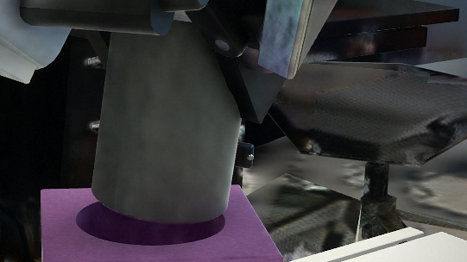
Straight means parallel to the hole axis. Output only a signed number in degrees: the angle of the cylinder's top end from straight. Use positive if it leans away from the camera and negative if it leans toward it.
-3

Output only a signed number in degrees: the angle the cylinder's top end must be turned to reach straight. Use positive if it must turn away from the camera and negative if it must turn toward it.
3

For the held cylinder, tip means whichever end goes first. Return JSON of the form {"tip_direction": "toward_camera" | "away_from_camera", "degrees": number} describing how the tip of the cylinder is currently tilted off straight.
{"tip_direction": "away_from_camera", "degrees": 3}

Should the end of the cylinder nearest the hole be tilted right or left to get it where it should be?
right

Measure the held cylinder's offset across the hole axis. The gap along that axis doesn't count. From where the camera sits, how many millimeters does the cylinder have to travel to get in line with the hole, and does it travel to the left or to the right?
3 mm, to the left

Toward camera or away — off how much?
5 mm away from the camera.
